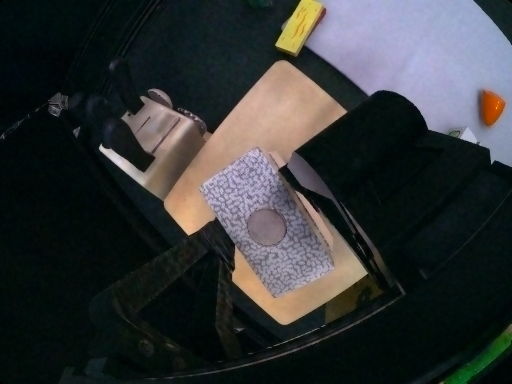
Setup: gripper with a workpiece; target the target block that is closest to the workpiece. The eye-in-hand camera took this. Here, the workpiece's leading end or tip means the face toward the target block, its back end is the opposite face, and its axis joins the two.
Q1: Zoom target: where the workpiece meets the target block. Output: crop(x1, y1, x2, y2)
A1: crop(230, 70, 460, 300)
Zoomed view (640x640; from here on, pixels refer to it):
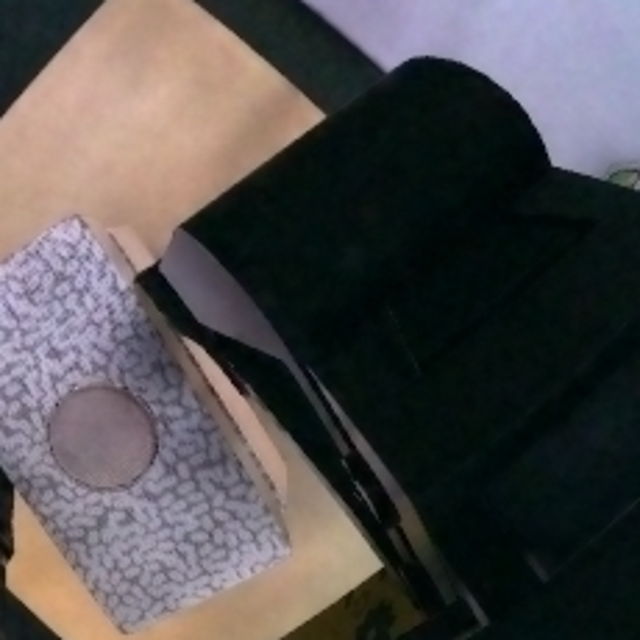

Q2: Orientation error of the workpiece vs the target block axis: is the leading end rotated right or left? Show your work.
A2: Leading end at (118, 413)
20 mm back along its center line: (103, 444)
If it were straight, that would be at (91, 448)
The difference has a component of 11.9 px right
At about 5.77 px/mm, that's 11.9 / 5.77 = 2.1 mm
Its back end leans asin(2.1 / 20) = 6° that way, so its leading end points left
Final answer: Left

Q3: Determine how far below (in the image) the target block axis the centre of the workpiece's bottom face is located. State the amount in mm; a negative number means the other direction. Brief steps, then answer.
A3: Leading end at (118, 413), target block at (130, 417)
Gap along the axis ≈ 5.4 mm
Pushed straight on, it lands at (123, 405)
Its miss has a component of 11.9 px up in the image
Scale that way ≈ 4.56 px/mm
Offset = 11.9 / 4.56 = 2.6 mm
Final answer: -2.6

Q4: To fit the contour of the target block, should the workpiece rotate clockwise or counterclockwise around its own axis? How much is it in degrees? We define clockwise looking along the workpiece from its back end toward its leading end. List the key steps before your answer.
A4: Across its leading end, its midline runs from (22, 265) to (205, 548)
Matched to the target block, that would run from (19, 267) to (208, 546)
So it's rolled about 1° clockwise
Final answer: 1° counterclockwise
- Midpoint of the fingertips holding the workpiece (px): (72, 355)
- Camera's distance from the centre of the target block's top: 12.8 cm
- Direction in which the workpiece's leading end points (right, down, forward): [0.19, -0.15, 0.97]
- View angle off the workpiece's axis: 17°
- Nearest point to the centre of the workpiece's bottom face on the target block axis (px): (125, 426)
